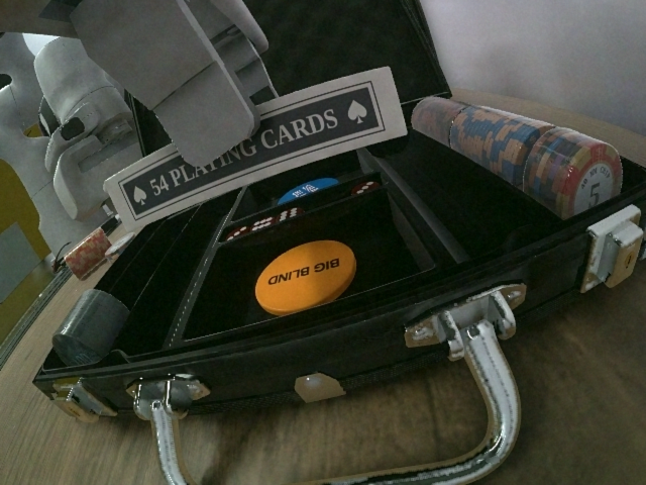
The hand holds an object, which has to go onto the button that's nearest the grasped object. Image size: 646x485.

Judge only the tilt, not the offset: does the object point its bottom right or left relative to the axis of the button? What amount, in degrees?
3° left
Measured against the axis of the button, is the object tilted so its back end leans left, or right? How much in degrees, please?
3° right
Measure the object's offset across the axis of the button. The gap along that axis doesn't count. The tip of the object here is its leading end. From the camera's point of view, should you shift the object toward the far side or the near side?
The far side
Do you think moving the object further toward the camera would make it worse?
Yes
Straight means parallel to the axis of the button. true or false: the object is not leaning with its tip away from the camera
true
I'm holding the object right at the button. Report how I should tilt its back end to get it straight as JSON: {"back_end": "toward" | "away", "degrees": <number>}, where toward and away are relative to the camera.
{"back_end": "toward", "degrees": 5}
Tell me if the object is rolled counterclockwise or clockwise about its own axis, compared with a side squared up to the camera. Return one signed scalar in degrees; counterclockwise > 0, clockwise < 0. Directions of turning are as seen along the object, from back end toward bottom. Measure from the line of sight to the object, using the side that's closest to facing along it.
-12
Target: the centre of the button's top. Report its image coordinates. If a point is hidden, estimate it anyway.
(302,271)
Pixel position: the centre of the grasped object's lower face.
(265,164)
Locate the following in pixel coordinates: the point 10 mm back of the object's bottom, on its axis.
(256,138)
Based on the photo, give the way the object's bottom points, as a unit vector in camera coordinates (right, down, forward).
[0.30, 0.86, 0.41]
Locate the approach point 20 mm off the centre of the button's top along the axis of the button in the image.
(285,235)
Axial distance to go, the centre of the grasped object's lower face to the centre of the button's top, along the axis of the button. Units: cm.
5.21 cm
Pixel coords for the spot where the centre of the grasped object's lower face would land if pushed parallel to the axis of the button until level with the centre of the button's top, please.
(314,271)
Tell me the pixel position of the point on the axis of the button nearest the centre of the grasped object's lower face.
(253,166)
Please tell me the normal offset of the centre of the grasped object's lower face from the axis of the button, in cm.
0.65
